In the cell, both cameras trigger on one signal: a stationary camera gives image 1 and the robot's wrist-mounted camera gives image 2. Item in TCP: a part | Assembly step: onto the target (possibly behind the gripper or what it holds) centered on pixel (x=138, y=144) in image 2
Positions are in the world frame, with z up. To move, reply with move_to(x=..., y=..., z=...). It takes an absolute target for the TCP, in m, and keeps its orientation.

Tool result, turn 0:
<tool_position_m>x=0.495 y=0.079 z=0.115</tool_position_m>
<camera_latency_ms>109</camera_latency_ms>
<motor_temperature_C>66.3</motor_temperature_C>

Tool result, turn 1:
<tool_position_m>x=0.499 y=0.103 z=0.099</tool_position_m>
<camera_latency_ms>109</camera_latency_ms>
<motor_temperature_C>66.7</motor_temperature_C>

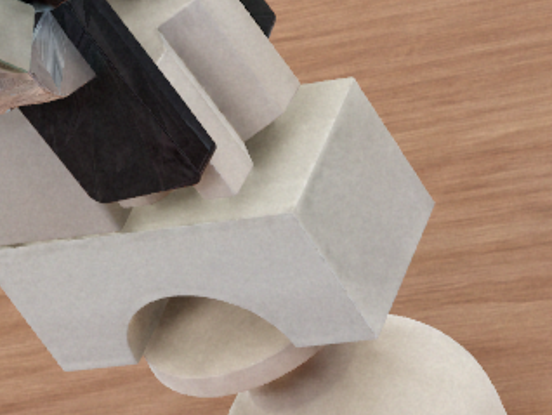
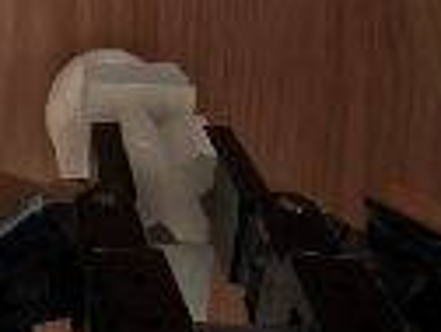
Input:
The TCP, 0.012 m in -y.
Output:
move_to(x=0.499, y=0.091, z=0.099)
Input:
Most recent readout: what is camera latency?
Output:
109 ms
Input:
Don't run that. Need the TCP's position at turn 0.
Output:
x=0.495 y=0.079 z=0.115
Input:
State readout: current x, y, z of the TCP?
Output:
x=0.499 y=0.103 z=0.099
